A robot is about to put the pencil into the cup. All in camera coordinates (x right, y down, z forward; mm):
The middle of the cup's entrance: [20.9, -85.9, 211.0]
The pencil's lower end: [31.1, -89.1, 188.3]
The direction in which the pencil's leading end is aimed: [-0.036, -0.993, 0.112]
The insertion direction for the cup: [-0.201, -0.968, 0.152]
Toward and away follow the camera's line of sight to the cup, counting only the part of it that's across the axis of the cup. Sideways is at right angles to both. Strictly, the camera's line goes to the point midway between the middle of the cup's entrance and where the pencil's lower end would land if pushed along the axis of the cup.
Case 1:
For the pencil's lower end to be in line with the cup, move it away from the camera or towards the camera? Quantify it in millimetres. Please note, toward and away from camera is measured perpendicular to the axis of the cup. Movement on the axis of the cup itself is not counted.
away, 20 mm

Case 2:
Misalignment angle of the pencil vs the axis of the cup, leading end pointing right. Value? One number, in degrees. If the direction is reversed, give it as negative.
10

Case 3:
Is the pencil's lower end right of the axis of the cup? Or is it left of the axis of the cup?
right

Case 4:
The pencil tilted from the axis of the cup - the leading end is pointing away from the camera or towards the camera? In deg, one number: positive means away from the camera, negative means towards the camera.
0
